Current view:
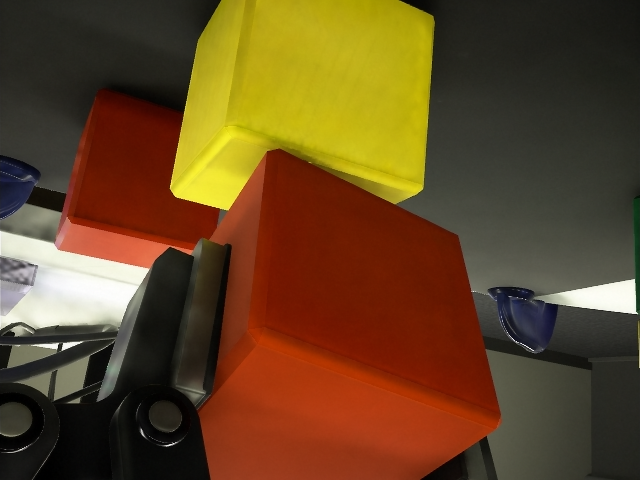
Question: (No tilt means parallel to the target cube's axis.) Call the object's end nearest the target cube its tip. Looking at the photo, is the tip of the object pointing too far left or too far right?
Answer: It's pointing too far left.
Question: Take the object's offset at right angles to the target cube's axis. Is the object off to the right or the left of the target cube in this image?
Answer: The right
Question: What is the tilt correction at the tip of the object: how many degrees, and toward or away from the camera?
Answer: 31° toward the camera
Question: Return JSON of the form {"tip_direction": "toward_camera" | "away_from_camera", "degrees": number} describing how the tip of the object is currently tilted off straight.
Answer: {"tip_direction": "away_from_camera", "degrees": 31}
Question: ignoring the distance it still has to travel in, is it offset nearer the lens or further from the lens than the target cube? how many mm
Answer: nearer the lens, 2.8 mm
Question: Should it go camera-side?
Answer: No.
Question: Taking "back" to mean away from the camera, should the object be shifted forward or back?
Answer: back
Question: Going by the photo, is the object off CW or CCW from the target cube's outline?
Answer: It's off 2° CW.
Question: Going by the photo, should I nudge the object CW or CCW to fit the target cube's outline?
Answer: Nudge it 2° CCW.
